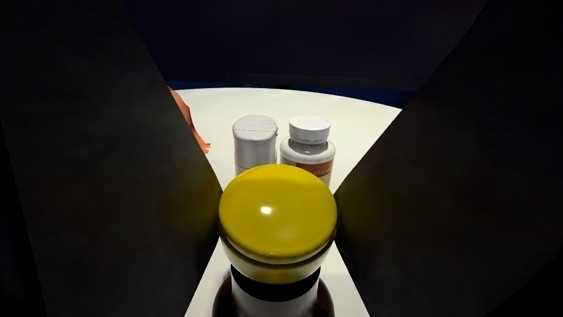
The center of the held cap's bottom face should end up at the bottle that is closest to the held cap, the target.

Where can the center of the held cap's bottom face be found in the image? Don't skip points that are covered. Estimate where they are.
(276, 229)
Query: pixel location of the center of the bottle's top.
(275, 260)
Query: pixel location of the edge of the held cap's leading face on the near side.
(273, 284)
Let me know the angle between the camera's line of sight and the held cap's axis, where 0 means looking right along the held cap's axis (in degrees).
34
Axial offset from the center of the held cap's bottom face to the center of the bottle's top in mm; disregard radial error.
9.7 mm
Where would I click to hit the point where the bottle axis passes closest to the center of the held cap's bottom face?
(276, 240)
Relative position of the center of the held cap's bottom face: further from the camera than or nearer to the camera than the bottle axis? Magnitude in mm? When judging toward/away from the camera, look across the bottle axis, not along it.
5.3 mm further
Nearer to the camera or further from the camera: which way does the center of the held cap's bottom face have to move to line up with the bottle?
Nearer
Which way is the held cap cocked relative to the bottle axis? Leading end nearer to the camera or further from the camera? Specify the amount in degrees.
13 degrees further
